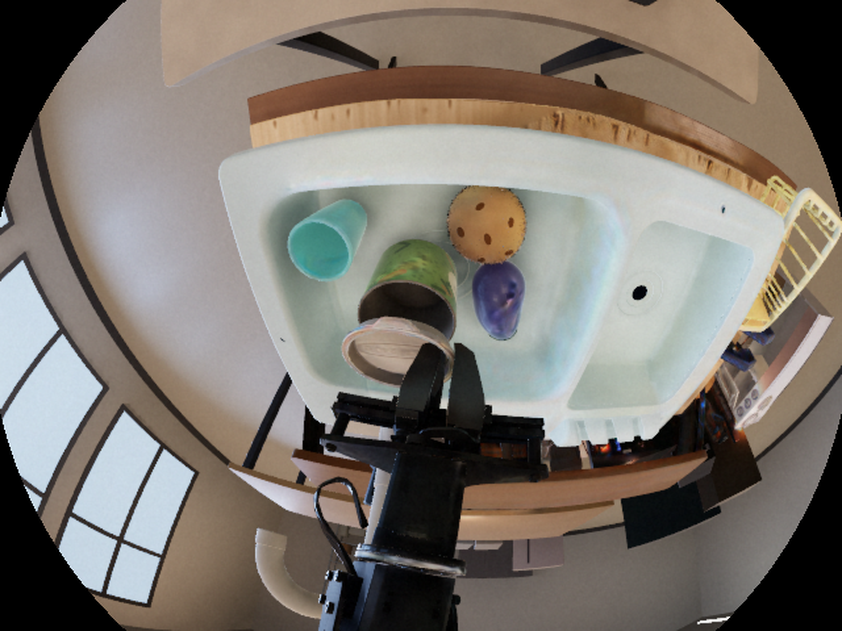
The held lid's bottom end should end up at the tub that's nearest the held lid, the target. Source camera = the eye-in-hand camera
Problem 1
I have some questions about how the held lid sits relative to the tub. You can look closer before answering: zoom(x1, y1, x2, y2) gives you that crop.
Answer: zoom(310, 200, 500, 390)
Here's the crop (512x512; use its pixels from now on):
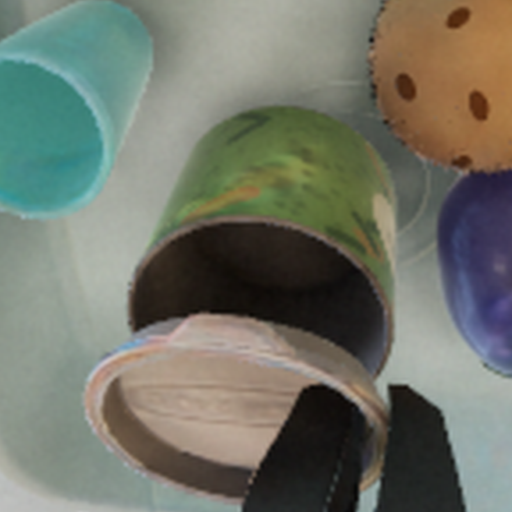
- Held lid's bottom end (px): (244, 398)
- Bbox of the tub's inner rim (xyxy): [133, 220, 386, 417]
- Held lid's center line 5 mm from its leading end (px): (240, 417)
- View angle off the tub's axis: 42°
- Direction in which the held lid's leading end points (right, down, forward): [0.13, -0.75, 0.65]
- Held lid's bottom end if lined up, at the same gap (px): (241, 396)
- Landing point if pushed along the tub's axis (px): (260, 330)
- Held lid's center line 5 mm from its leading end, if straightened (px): (240, 415)
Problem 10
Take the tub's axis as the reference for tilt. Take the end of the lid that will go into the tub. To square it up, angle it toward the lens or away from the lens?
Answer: Away from the lens
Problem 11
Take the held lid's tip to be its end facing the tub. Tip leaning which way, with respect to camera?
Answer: Toward the camera.
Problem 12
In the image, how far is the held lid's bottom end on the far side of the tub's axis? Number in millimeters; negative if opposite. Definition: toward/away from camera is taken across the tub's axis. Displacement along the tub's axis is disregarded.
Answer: +0.2
